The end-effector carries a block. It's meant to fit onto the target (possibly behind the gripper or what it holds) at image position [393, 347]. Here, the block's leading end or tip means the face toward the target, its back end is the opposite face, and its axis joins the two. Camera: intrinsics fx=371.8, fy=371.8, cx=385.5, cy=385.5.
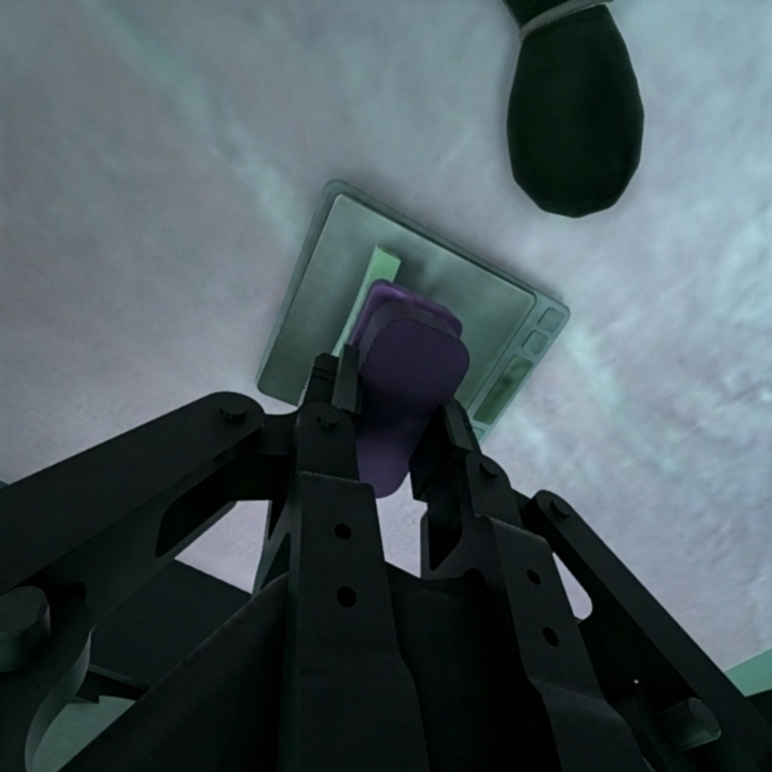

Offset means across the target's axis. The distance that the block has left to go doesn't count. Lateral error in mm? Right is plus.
-7 mm

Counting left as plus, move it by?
-7 mm

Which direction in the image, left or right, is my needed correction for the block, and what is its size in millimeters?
Right, 7 mm

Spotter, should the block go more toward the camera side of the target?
No
